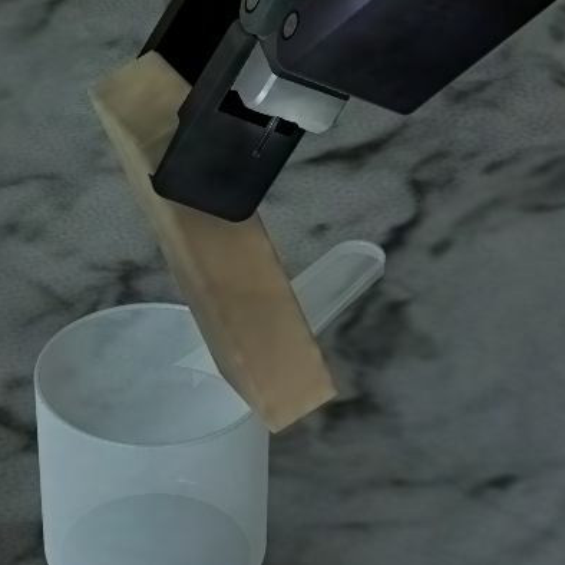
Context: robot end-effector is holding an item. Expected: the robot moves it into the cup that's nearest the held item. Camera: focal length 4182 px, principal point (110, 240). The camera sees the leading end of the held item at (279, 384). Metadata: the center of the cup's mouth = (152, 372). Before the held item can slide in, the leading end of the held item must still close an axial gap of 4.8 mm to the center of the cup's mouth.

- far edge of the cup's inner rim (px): (153, 305)
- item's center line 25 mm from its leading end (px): (237, 293)
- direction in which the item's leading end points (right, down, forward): [0.35, 0.72, 0.60]
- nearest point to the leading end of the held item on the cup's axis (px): (151, 353)
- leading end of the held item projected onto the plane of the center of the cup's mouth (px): (279, 403)

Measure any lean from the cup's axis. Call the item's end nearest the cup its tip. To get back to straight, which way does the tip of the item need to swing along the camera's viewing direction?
Toward the camera

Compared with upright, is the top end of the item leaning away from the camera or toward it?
toward

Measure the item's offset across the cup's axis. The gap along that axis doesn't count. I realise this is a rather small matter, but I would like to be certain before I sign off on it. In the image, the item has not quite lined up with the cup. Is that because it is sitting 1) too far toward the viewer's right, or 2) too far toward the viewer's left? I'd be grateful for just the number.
1

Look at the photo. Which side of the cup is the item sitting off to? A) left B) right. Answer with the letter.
B

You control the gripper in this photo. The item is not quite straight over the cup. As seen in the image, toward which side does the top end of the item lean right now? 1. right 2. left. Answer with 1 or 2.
2

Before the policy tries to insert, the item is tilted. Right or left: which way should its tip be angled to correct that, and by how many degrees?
Left, 19 degrees

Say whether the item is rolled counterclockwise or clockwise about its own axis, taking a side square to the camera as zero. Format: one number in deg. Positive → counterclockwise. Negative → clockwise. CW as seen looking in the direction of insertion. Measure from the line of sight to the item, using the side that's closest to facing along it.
11

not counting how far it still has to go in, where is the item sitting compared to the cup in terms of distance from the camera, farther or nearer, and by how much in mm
nearer, 10.0 mm

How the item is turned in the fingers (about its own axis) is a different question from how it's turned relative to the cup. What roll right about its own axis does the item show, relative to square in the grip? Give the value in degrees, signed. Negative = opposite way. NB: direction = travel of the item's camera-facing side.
14
